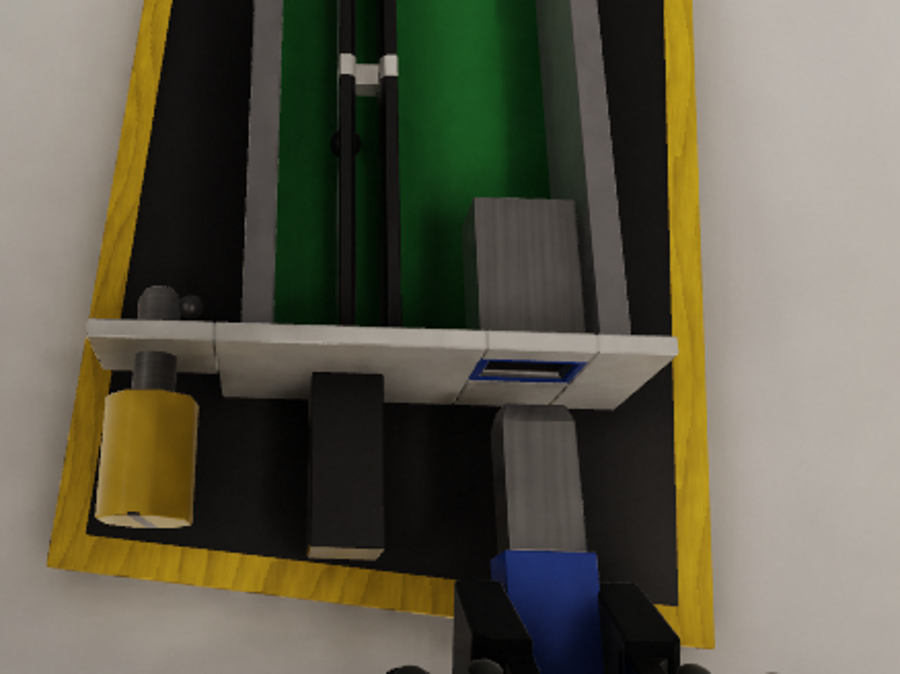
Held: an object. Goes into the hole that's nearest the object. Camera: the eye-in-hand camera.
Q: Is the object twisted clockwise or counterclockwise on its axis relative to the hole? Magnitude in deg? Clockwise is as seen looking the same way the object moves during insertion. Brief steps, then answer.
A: Across its leading end, its midline runs from (497, 407) to (564, 409)
Matched to the hole, that would run from (497, 408) to (564, 409)
So it's rolled about 1° clockwise
Answer: Clockwise, 1°
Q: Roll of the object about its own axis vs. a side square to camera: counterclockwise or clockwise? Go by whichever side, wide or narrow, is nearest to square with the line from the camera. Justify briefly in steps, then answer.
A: Across its leading end, its midline runs from (497, 407) to (564, 409)
Square to the camera, that would run from (496, 409) to (565, 408)
So it's rolled about 13° clockwise
Answer: Clockwise
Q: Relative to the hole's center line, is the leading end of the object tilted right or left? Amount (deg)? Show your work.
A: Leading end at (530, 408)
30 mm back along its center line: (545, 603)
If it were straight, that would be at (543, 603)
The difference has a component of 2.2 px right
At about 6.68 px/mm, that's 2.2 / 6.68 = 0.3 mm
Its back end leans asin(0.3 / 30) = 1° that way, so its leading end points left
Answer: Left, 1°
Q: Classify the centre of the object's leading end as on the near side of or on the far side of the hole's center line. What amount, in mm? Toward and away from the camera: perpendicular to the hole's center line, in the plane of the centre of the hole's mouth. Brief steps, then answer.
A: Leading end at (530, 408), hole at (526, 371)
Gap along the axis ≈ 5.1 mm
Pushed straight in, it lands at (528, 378)
Its miss has a component of 6.4 px to the far side
Scale that way ≈ 1.53 px/mm
Offset = 6.4 / 1.53 = 4.2 mm
Answer: Far side, 4.2 mm
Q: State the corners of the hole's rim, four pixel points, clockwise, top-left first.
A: (490, 362), (575, 364), (561, 381), (480, 378)
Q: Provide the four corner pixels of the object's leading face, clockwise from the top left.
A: (502, 402), (570, 404), (558, 415), (492, 413)
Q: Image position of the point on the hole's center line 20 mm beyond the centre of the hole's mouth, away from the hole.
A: (534, 497)
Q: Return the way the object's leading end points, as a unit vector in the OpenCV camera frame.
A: [0.03, -0.90, 0.44]
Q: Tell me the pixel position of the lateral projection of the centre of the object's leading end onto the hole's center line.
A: (528, 403)
